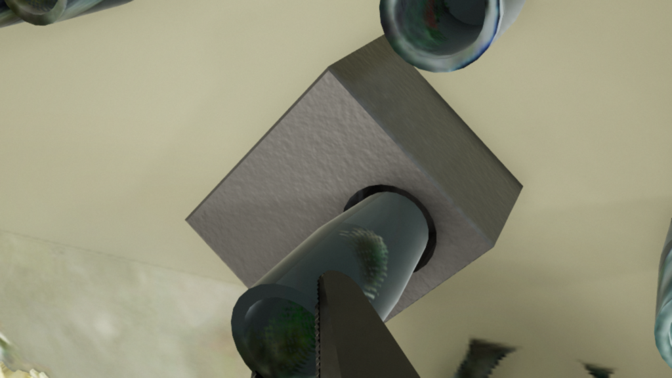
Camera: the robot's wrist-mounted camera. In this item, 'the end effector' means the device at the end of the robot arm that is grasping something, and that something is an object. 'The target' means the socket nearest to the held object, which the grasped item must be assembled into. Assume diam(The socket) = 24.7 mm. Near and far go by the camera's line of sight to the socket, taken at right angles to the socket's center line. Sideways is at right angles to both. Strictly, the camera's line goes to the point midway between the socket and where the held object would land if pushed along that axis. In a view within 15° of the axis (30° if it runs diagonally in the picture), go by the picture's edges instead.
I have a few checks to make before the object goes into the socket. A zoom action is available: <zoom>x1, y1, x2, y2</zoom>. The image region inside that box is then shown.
<zoom>200, 48, 530, 378</zoom>
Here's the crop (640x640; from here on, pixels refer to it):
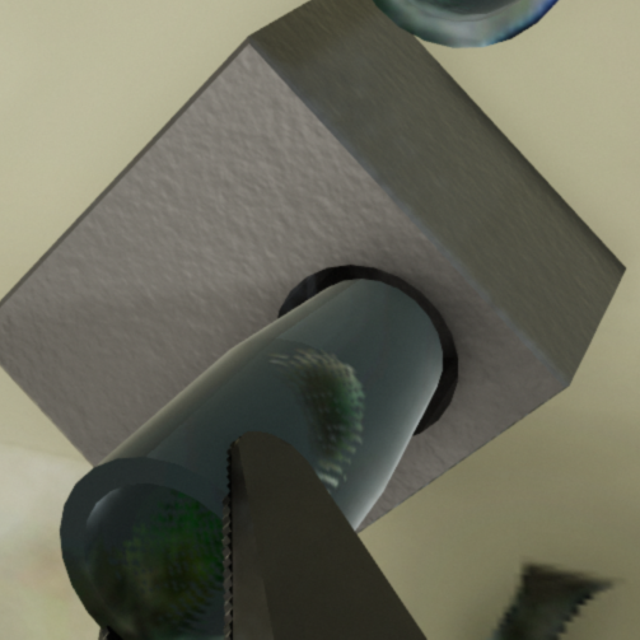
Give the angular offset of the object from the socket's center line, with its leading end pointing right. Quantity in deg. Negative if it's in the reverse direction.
2
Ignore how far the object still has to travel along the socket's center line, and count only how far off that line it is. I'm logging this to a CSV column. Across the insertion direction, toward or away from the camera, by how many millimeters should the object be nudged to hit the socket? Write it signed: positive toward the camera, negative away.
-3
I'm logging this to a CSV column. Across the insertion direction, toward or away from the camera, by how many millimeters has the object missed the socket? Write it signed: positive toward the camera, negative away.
3
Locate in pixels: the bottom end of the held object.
x=370, y=349
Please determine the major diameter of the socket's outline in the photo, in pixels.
196
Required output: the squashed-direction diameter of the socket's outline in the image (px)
163
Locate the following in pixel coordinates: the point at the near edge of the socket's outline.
x=417, y=288
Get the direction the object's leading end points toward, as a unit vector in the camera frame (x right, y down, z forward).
[0.43, -0.35, 0.83]
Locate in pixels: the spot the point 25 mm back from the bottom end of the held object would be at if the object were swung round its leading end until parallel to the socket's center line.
x=293, y=446
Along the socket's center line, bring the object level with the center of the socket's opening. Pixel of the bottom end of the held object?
x=379, y=338
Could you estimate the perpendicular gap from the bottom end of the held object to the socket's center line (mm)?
3
